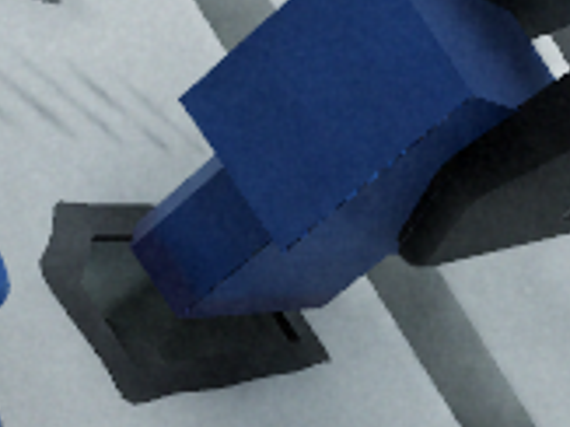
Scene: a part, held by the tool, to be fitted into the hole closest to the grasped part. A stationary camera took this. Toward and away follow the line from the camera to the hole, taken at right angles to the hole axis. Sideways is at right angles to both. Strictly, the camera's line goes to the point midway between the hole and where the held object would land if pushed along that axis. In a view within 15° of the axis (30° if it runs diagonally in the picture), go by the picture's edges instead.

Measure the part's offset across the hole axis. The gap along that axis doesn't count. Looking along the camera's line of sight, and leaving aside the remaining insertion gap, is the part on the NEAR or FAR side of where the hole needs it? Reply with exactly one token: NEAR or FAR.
FAR
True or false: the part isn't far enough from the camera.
False
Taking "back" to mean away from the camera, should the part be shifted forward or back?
forward
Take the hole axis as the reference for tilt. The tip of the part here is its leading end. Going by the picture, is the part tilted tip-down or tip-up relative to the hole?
tip-down
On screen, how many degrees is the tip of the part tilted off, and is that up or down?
3°, down
